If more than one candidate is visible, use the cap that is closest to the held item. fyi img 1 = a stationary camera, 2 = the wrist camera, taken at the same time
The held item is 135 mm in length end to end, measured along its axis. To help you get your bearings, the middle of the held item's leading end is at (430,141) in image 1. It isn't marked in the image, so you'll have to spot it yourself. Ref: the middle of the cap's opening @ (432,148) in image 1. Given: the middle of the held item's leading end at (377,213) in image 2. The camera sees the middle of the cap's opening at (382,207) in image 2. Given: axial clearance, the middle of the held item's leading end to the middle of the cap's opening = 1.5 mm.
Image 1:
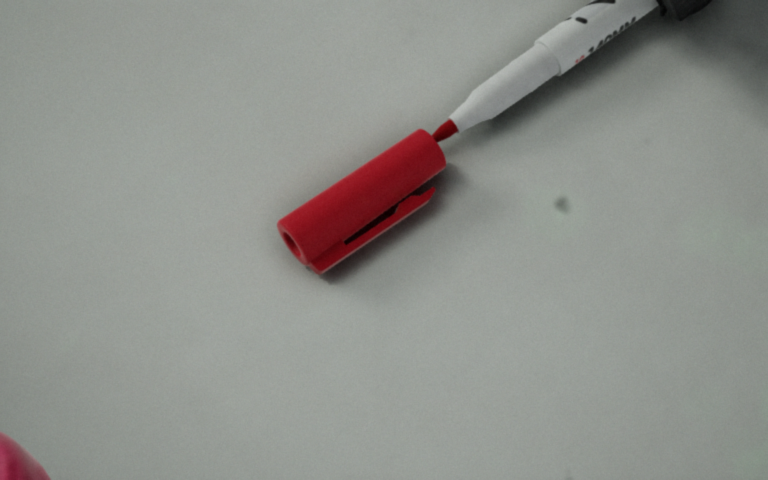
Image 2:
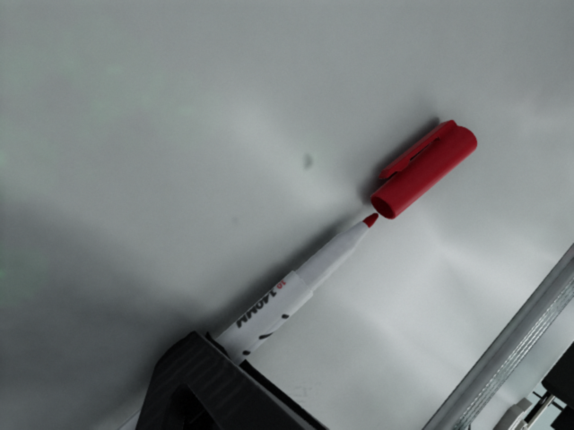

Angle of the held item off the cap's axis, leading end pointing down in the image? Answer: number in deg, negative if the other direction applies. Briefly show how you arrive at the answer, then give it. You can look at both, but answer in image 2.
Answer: Leading end at (377,213)
50 mm back along its center line: (267,314)
If it were straight, that would be at (265,310)
The difference has a component of 4.7 px down in the image
At about 3.27 px/mm, that's 4.7 / 3.27 = 1.4 mm
Its back end leans asin(1.4 / 50) = 2° that way, so its leading end points up in the image
Final answer: -2
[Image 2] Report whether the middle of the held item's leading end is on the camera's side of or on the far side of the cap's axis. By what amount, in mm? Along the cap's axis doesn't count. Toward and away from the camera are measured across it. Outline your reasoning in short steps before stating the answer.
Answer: Image 2: leading end at (377,213), cap at (382,207)
Image 1: leading end at (430,141), cap at (432,148)
Let g be the gap along the axis, d the offset away from image 2's camera, and s the offset downward in image 2
s ≈ 0.6 mm
In image 2 it looks 2.6 mm out along the axis: 0.9 g + 0.43 d = 2.6
In image 1 it looks 0.6 mm out along the axis: 0.95 g - 0.31 d + 0.1 s = 0.6
Solving: g = 1.5 mm, d = 2.9 mm
Final answer: Far side, 2.9 mm
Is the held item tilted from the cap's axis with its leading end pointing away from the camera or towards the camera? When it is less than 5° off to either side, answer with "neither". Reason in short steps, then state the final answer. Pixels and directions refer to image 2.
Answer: If it were straight, the held item would be seen about 66° from end-on
It's seen about 64° from end-on
Its back end leans 66 - 64 = 2° towards the camera, so its leading end points away from the camera
Final answer: neither
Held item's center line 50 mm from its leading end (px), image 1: (595,24)
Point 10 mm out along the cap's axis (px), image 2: (360,225)
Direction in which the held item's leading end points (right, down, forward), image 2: [0.75, -0.63, 0.19]
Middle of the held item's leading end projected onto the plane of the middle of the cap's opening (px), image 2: (380,211)
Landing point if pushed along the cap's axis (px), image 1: (425,144)
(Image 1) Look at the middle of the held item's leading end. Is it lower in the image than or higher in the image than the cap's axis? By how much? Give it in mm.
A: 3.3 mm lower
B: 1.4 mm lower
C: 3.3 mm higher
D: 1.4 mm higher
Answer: D
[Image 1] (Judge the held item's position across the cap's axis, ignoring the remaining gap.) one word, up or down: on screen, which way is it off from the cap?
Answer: up
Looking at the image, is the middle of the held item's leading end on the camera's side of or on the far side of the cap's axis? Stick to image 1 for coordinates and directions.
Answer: Far side
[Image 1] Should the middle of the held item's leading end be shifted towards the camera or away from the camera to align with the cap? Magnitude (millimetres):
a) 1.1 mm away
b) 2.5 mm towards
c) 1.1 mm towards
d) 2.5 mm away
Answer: b
